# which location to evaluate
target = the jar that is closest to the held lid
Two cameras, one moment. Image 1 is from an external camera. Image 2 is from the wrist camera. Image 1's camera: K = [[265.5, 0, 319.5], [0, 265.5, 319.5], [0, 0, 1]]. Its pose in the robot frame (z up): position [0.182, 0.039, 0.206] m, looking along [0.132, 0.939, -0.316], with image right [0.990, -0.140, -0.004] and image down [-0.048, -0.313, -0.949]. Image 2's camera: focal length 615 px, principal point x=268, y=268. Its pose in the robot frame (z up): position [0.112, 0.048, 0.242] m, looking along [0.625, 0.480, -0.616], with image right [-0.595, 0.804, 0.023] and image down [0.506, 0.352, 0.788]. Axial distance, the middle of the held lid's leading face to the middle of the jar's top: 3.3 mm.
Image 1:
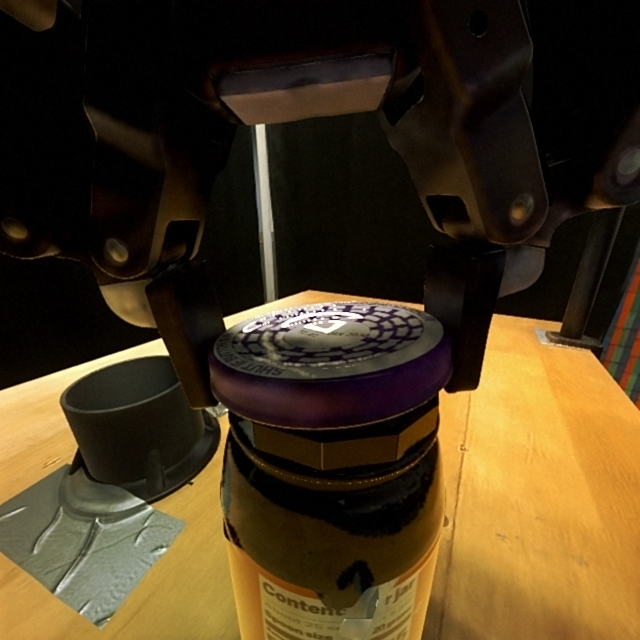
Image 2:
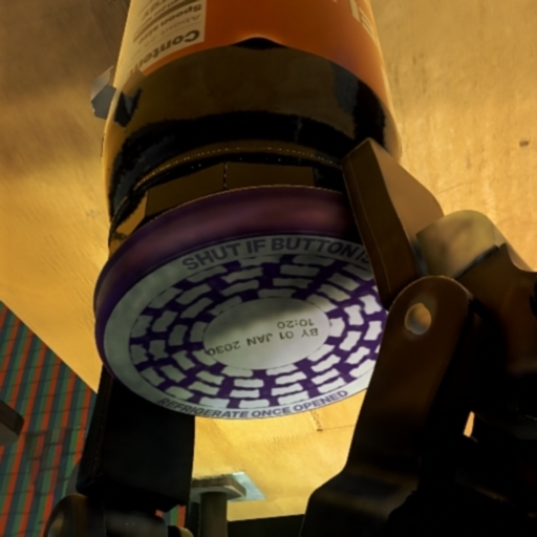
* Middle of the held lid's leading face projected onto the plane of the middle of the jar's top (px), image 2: x=262, y=292
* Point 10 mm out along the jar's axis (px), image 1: x=333, y=336
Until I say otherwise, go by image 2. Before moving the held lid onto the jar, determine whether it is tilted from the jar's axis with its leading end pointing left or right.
Left
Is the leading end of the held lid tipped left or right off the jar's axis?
Left
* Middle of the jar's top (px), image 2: x=254, y=293
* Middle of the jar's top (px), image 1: x=332, y=367
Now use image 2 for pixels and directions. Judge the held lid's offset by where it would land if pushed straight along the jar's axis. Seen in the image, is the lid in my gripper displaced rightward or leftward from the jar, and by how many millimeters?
Rightward, 1.7 mm
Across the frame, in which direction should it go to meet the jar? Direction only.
left
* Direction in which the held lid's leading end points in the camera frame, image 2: [-0.11, -0.76, 0.64]
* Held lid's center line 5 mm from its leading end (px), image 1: x=327, y=339
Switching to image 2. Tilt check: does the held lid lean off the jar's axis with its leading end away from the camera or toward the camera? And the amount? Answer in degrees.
1.8° away
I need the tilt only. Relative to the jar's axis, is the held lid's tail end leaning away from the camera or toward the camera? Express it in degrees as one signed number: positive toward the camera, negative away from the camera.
+1.8
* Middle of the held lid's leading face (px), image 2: x=263, y=306
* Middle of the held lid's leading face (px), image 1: x=328, y=355
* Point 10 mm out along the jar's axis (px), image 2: x=255, y=334
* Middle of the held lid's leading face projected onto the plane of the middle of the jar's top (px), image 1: x=328, y=365
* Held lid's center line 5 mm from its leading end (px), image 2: x=265, y=326
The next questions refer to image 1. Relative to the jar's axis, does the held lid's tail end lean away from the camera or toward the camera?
Away
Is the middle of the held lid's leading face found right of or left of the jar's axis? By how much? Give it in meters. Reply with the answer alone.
0.0013 m left
